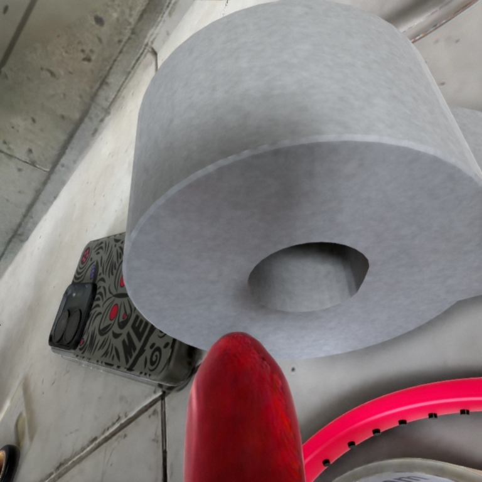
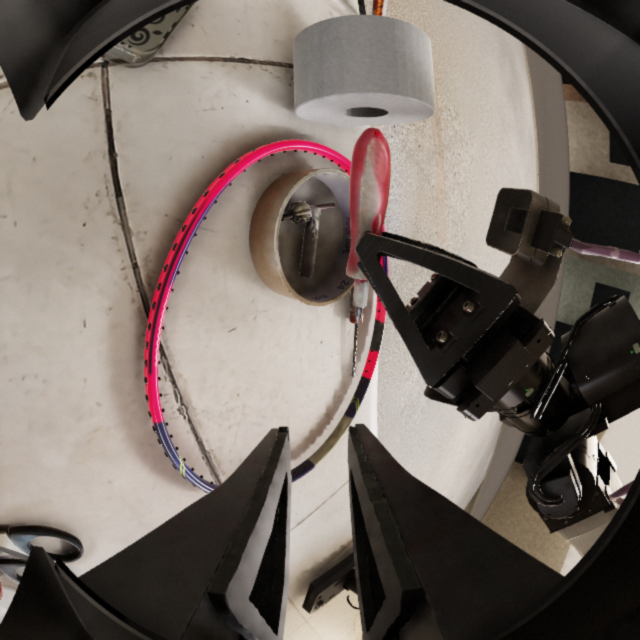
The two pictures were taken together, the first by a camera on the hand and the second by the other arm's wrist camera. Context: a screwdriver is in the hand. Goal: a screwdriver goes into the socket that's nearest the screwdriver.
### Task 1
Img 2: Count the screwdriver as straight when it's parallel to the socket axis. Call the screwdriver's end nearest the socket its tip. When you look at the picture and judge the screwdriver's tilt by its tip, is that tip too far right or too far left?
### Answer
The tip is too far right.

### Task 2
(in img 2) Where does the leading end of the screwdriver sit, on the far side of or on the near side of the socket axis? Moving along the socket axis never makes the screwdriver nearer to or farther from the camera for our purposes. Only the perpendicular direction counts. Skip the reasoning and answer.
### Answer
Near side

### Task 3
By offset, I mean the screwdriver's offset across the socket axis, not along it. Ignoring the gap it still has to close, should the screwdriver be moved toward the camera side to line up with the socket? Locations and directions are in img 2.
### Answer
No
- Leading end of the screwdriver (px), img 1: [235, 336]
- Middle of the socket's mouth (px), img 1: [309, 280]
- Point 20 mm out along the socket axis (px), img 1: [324, 369]
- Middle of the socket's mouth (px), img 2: [364, 112]
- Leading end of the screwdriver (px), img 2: [373, 128]
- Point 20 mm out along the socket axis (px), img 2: [365, 146]
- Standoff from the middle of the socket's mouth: 12.3 mm
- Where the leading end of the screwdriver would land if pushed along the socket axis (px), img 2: [372, 106]
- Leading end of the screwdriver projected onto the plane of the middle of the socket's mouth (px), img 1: [232, 284]

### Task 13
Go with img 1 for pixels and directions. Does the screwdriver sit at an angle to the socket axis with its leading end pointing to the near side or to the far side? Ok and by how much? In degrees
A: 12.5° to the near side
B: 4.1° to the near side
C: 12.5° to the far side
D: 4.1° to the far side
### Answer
B

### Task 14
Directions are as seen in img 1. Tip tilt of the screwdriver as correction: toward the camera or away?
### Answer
As correction, the tip should be tilted 4.1° away from the camera.

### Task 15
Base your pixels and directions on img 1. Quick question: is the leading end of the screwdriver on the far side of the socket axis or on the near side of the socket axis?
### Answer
Near side

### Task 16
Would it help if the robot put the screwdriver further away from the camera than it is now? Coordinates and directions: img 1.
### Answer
Yes

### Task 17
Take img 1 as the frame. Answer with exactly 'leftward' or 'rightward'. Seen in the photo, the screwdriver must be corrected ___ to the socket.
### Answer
rightward
